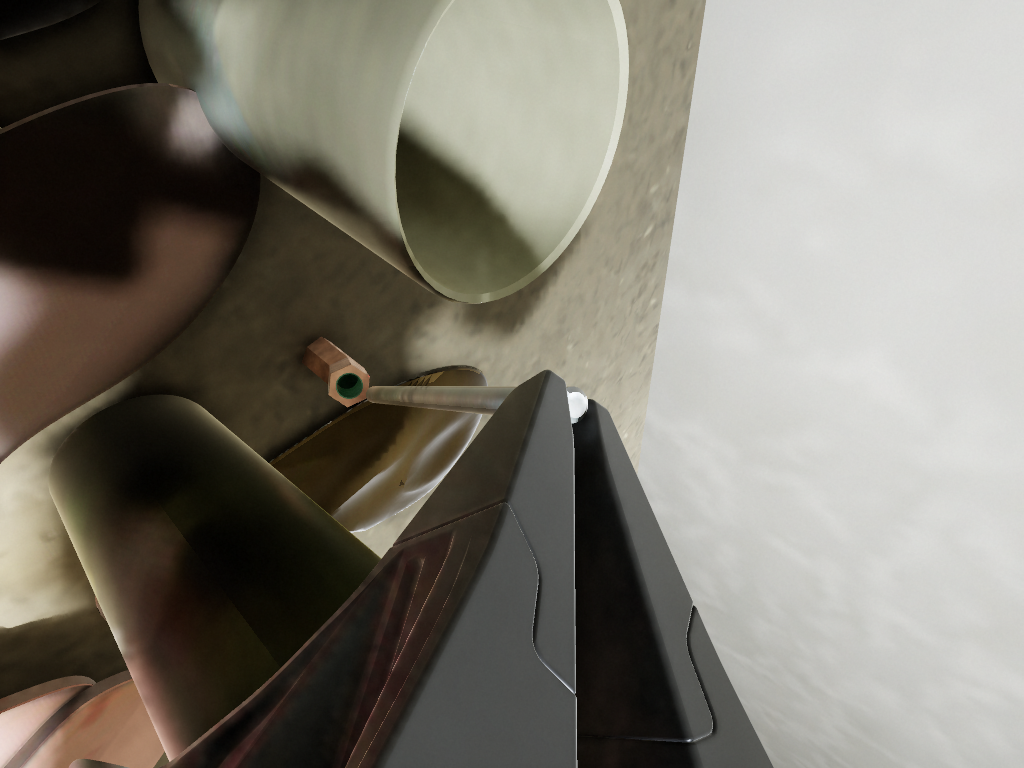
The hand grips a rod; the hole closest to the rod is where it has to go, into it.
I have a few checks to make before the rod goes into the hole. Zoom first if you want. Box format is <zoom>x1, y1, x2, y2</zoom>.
<zoom>330, 340, 440, 450</zoom>
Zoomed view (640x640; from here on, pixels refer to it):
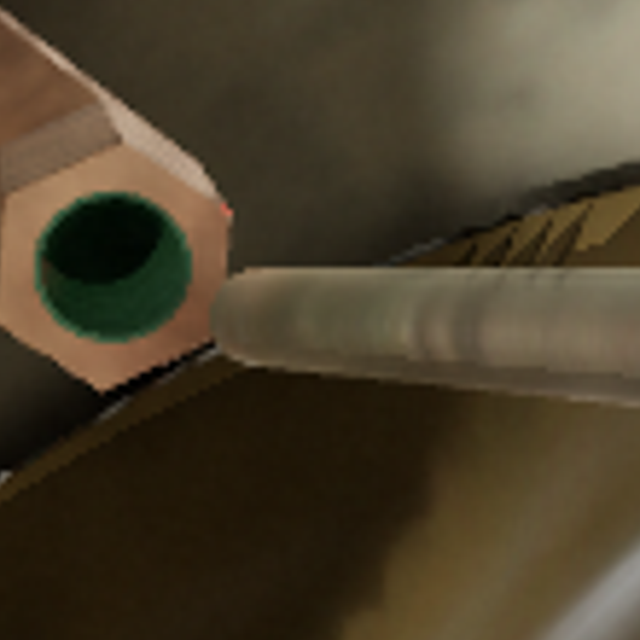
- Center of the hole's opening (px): (113, 267)
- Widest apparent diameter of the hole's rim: 144 px
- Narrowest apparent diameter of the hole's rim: 137 px
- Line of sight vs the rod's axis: 14°
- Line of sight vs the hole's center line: 8°
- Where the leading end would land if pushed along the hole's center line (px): (251, 313)
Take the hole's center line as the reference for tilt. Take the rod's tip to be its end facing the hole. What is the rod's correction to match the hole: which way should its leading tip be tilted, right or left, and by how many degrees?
Right, 9 degrees
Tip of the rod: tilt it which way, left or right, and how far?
9° to the right
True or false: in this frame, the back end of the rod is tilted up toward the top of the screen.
True
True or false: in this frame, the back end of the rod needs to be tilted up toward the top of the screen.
False
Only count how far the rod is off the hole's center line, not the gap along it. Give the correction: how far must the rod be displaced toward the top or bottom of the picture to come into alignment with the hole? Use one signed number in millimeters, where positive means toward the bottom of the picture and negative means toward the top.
-3 mm
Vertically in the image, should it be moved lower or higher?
Higher
